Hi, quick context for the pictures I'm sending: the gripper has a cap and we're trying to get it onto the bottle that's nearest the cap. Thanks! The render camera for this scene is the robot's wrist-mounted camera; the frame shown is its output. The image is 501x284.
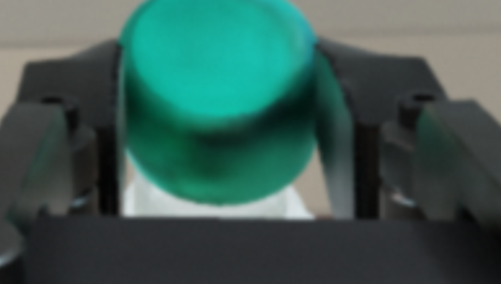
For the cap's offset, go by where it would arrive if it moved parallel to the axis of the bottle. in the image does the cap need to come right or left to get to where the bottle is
left

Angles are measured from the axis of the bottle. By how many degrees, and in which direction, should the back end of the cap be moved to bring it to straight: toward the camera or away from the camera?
2°, away from the camera

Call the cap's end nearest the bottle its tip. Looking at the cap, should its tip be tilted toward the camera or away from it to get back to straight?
toward
